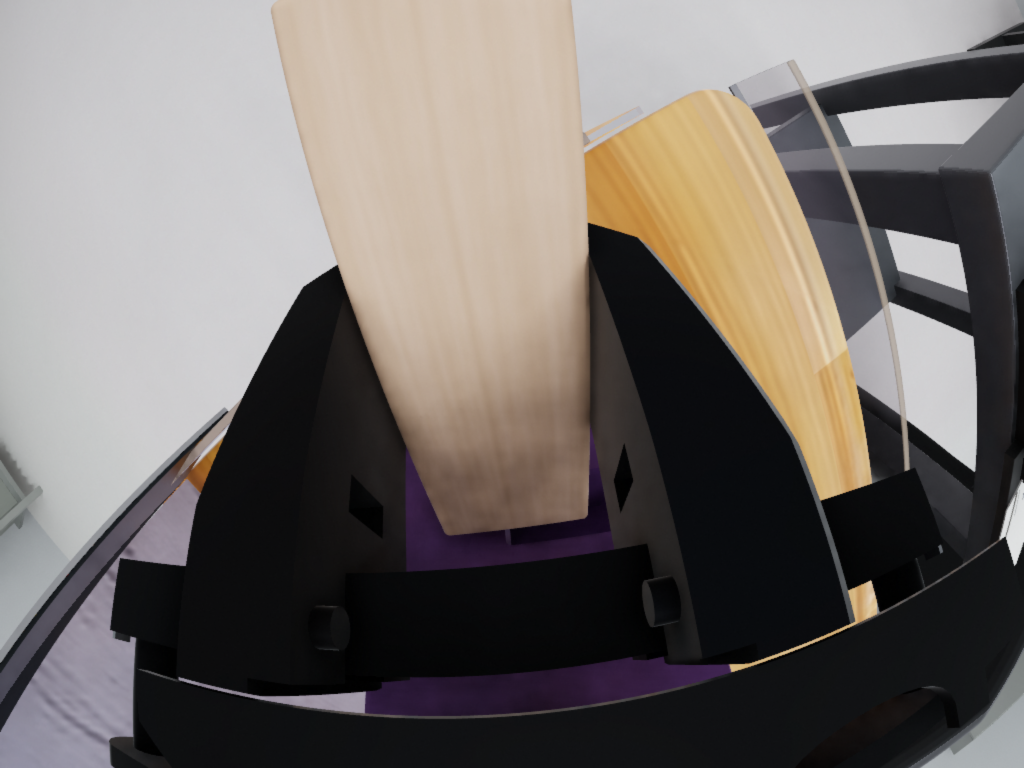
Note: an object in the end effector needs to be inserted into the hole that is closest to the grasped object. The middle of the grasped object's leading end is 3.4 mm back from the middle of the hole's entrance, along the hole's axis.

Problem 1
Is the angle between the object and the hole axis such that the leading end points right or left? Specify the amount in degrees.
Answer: 1° right

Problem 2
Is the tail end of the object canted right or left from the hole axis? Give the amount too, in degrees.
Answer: 1° left

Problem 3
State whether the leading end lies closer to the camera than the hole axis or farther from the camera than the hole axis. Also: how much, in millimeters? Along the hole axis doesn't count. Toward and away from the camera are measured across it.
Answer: 0.1 mm closer

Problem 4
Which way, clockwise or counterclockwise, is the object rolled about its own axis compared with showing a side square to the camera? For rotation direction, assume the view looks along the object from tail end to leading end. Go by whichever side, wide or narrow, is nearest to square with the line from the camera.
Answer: Clockwise

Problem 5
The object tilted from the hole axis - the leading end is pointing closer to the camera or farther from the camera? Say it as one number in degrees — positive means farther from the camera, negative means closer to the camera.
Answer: 0

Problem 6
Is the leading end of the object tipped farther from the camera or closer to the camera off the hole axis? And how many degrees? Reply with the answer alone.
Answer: 0°

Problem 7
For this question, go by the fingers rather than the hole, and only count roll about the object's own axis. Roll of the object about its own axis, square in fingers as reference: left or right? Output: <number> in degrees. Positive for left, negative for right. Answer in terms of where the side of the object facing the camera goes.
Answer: -1
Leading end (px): (513, 499)
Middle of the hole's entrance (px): (574, 502)
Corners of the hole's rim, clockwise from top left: (501, 480), (633, 462), (652, 523), (506, 545)
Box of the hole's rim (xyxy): [501, 462, 652, 545]
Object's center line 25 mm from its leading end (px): (496, 414)
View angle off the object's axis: 35°
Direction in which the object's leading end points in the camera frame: [0.11, 0.75, 0.65]
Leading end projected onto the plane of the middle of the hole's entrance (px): (515, 508)
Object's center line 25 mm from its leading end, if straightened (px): (498, 415)
